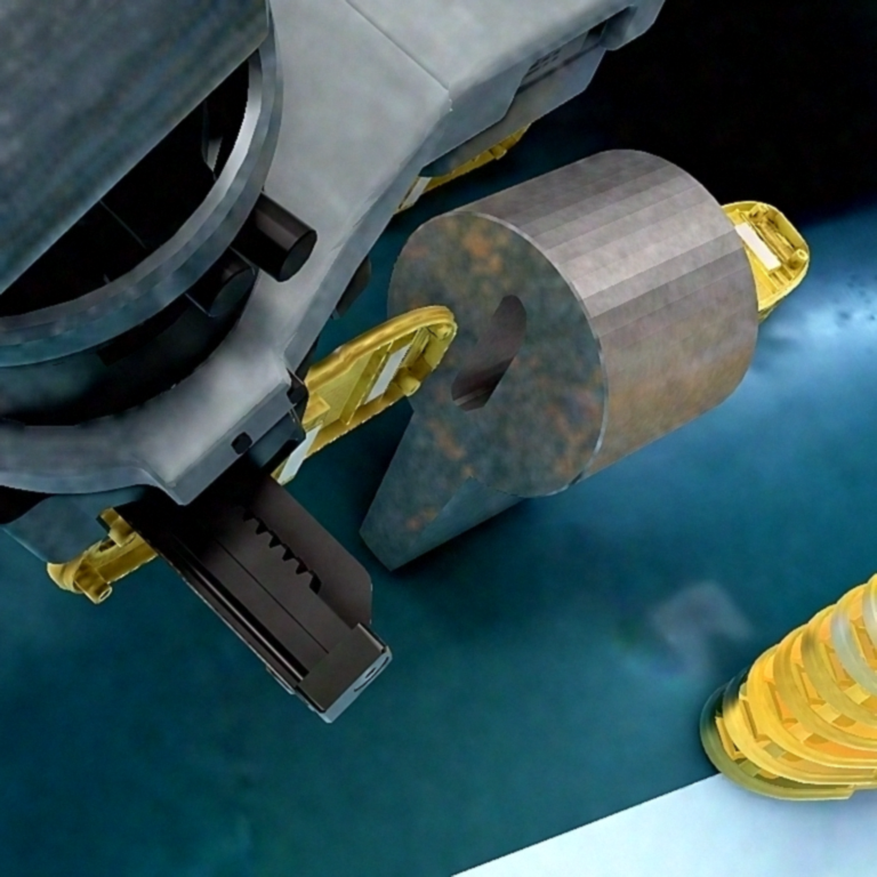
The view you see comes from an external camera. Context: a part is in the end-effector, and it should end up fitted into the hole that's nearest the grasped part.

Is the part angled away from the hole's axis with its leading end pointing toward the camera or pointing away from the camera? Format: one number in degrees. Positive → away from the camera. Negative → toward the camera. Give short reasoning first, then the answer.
Leading end at [440, 338]
50 mm back along its center line: [267, 444]
If it were straight, that would be at [248, 424]
The difference has a component of 7.4 px toward the camera
At about 3.14 px/mm, that's 7.4 / 3.14 = 2.4 mm
Its back end leans asin(2.4 / 50) = 3° that way, so its leading end points away from the camera
Final answer: 3

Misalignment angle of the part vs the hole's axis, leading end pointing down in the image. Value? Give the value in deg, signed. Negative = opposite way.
-5

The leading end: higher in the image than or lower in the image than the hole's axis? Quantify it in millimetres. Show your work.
Leading end at [440, 338], hole at [490, 357]
Gap along the axis ≈ 15.0 mm
Pushed straight in, it lands at [492, 315]
Its miss has a component of 38.2 px up in the image
Scale that way ≈ 4.94 px/mm
Offset = 38.2 / 4.94 = 7.7 mm
Final answer: Higher, 7.7 mm

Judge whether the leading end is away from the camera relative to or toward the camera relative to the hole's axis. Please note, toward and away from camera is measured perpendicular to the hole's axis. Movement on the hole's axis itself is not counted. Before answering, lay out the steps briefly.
Leading end at [440, 338], hole at [490, 357]
Gap along the axis ≈ 15.0 mm
Pushed straight in, it lands at [492, 315]
Its miss has a component of 19.3 px toward the camera
Scale that way ≈ 3.29 px/mm
Offset = 19.3 / 3.29 = 5.9 mm
Final answer: Toward
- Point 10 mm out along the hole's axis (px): [456, 373]
